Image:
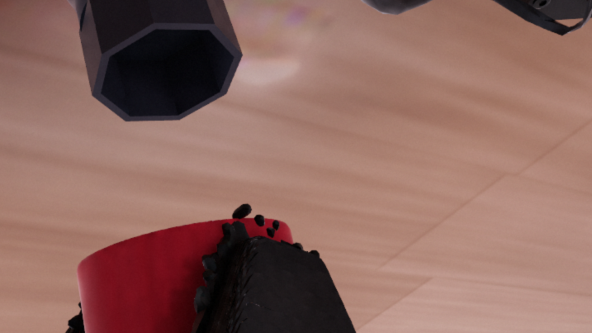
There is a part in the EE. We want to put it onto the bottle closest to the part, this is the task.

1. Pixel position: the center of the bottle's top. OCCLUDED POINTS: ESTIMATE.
(167, 75)
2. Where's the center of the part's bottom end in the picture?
(183, 249)
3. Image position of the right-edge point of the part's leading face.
(289, 227)
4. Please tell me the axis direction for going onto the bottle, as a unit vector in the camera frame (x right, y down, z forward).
[-0.23, -0.79, 0.57]
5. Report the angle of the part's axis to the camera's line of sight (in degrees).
78
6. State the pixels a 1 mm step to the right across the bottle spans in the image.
5.8
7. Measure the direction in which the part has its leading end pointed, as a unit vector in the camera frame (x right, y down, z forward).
[-0.19, -0.93, 0.32]
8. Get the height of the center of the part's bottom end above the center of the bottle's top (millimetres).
33
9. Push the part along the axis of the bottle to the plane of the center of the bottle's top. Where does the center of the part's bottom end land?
(141, 82)
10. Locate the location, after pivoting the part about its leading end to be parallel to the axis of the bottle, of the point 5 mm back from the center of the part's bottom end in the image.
(191, 278)
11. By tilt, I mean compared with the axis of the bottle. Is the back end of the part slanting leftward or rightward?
It slants leftward.
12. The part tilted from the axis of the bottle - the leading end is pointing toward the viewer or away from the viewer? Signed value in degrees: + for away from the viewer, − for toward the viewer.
-16
